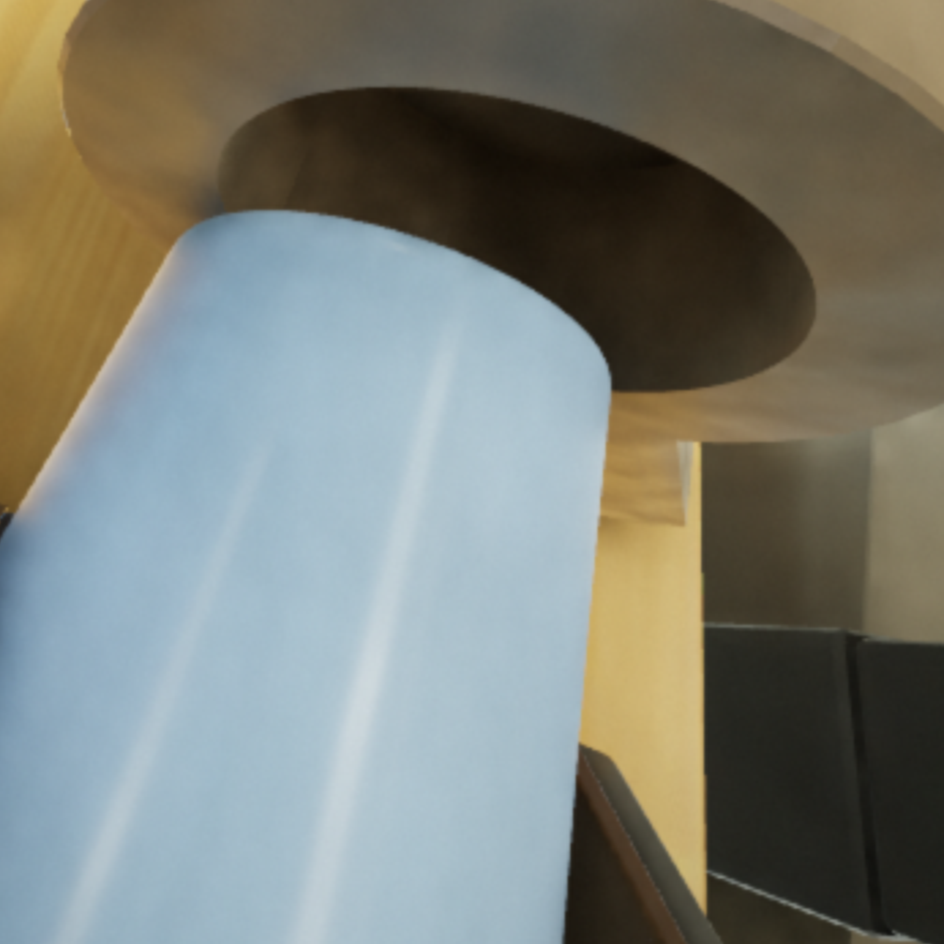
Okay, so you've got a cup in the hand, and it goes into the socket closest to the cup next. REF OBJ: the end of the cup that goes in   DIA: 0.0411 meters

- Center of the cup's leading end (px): (390, 319)
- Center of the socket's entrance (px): (497, 272)
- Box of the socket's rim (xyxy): [216, 86, 816, 392]
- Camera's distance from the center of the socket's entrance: 6.7 cm
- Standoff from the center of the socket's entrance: 1.1 mm
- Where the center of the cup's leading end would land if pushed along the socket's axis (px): (394, 308)
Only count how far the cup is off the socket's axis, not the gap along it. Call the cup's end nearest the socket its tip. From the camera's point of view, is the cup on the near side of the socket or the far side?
The far side.
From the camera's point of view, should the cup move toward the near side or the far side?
Toward the near side.
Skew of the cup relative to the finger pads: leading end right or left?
Left
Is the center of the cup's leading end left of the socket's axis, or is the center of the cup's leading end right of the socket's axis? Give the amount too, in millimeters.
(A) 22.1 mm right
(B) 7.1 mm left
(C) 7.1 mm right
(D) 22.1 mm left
B
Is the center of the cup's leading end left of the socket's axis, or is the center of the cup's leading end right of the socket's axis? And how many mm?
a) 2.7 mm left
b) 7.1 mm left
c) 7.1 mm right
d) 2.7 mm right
b
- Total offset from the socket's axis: 14.8 mm
